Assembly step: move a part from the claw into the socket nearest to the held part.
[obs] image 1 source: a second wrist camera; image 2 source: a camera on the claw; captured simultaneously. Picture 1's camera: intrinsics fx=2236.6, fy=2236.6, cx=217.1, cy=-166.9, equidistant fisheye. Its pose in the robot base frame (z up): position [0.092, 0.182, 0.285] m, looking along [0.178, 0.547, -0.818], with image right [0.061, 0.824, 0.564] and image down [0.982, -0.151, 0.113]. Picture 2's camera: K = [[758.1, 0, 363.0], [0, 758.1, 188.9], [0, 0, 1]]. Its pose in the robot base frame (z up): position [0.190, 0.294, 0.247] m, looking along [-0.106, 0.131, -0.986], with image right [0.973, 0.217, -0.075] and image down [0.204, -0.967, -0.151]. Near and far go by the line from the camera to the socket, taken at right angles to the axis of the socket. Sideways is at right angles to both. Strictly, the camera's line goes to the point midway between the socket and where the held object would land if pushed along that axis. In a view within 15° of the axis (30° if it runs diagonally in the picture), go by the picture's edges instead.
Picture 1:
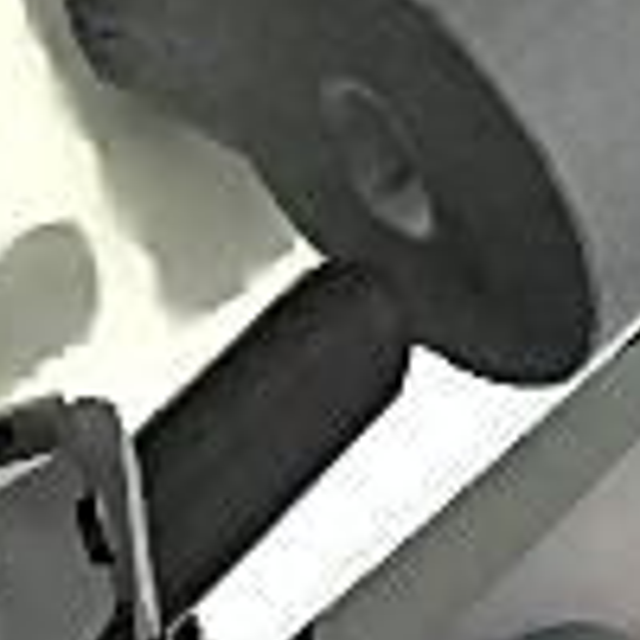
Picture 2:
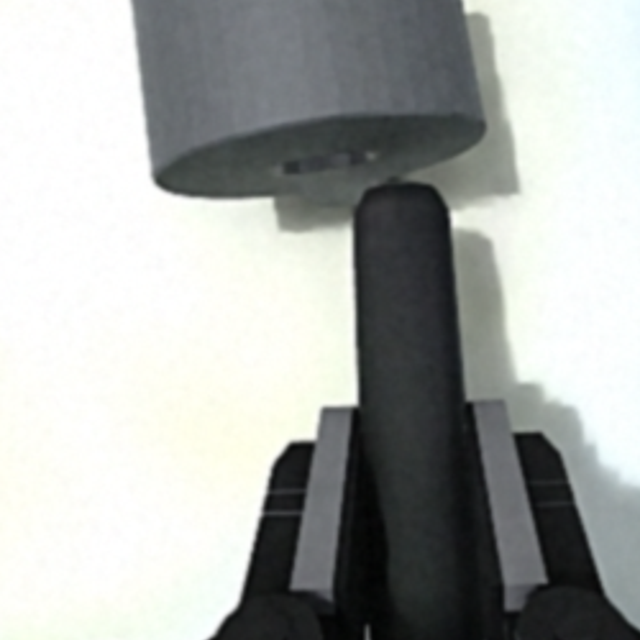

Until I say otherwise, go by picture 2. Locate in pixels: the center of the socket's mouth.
[322, 163]
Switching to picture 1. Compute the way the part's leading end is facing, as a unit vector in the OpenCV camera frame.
[0.60, -0.43, 0.67]
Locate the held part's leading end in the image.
[382, 303]
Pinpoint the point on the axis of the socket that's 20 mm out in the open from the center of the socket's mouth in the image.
[234, 272]
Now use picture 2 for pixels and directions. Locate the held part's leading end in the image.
[399, 188]
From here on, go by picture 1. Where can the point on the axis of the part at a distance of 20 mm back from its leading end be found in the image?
[268, 417]
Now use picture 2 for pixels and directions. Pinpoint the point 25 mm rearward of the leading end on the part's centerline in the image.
[407, 327]
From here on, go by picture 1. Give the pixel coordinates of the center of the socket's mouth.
[378, 159]
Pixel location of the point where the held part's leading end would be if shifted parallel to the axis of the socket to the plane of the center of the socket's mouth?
[432, 262]
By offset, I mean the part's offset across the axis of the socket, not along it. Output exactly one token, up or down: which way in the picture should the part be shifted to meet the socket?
up
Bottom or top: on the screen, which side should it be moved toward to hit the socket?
top
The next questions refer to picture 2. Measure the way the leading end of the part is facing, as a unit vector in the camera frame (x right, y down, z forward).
[-0.04, -0.91, 0.40]
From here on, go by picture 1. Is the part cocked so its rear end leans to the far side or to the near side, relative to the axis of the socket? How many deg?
16° to the near side
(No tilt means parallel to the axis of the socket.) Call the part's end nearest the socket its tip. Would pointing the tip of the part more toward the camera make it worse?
No
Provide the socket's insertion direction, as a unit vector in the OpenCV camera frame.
[0.74, -0.50, 0.44]
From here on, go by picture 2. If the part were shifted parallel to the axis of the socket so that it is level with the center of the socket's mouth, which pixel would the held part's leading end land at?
[392, 148]
